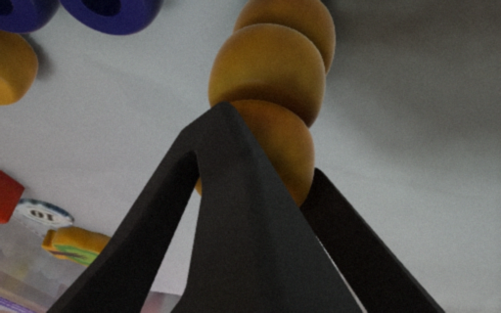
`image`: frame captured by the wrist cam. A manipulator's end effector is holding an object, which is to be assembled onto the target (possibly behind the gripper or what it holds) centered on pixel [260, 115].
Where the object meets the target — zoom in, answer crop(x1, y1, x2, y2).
crop(160, 30, 360, 230)
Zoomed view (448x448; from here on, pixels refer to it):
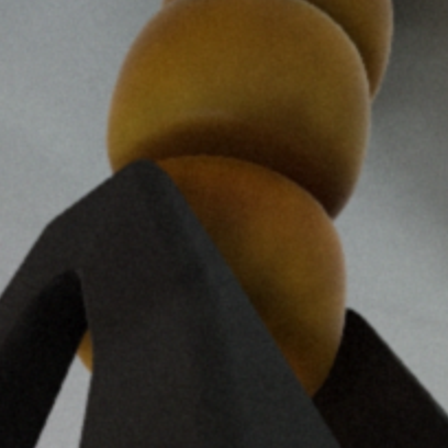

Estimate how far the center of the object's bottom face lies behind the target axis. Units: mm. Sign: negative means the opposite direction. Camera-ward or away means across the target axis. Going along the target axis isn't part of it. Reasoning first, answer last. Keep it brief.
Leading end at (222, 227), target at (225, 190)
Gap along the axis ≈ 1.1 mm
Pushed straight on, it lands at (224, 219)
Its miss has a component of 29.3 px away from the viewer
Scale that way ≈ 5.38 px/mm
Offset = 29.3 / 5.38 = 5.4 mm
=> 5.4

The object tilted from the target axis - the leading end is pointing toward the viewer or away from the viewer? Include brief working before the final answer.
If it were straight, the object would be seen about 56° from end-on
It's seen about 52° from end-on
Its rear end leans 56 - 52 = 4° toward the viewer, so its leading end points away from the viewer
=> Away

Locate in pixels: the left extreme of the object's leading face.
(108, 203)

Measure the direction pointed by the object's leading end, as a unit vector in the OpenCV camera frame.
[0.18, -0.80, 0.57]

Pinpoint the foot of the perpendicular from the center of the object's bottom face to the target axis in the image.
(223, 198)

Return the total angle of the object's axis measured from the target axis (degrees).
4
